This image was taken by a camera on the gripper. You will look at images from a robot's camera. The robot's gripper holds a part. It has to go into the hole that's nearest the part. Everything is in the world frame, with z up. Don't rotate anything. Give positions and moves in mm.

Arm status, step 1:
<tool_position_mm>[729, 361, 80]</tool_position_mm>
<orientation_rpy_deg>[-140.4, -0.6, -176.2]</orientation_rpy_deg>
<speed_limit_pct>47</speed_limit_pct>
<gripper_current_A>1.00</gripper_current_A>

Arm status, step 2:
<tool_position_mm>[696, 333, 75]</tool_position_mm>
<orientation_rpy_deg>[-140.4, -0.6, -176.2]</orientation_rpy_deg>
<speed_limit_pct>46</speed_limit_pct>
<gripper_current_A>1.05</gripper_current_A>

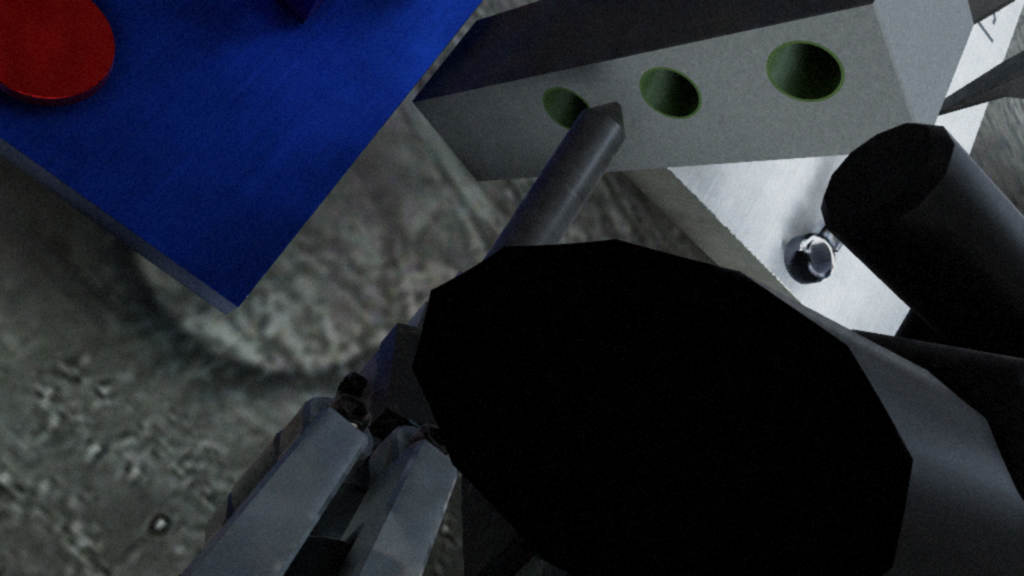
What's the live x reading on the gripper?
696
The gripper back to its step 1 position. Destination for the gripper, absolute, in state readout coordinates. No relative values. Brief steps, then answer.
Now at [696, 333, 75]
Move by [33, 28, 5]
x: 696 + 33 = 729
y: 333 + 28 = 361
z: 75 + 5 = 80
Final answer: [729, 361, 80]
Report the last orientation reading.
[-140.4, -0.6, -176.2]
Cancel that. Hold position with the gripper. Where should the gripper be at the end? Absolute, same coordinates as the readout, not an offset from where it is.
[696, 333, 75]
